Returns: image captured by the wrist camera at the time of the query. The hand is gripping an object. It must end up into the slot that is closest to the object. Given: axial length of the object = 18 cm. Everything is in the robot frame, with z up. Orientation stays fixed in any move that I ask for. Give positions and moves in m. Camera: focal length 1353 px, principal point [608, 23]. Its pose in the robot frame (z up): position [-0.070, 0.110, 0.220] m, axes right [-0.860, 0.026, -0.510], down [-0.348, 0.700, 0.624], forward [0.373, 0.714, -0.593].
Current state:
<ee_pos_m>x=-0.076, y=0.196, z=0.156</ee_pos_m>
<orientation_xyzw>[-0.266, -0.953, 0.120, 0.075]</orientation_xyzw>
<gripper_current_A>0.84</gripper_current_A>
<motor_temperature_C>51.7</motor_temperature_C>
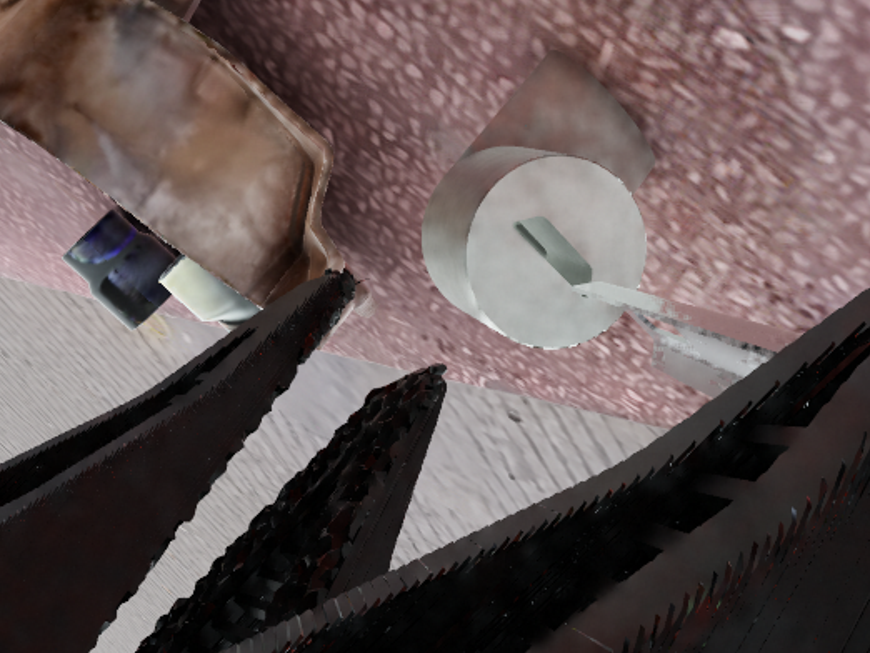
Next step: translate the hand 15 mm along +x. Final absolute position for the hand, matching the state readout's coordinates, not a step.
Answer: x=-0.061, y=0.196, z=0.156

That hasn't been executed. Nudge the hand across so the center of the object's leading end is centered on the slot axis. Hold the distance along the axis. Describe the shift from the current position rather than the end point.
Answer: x=0.005, y=-0.007, z=-0.004
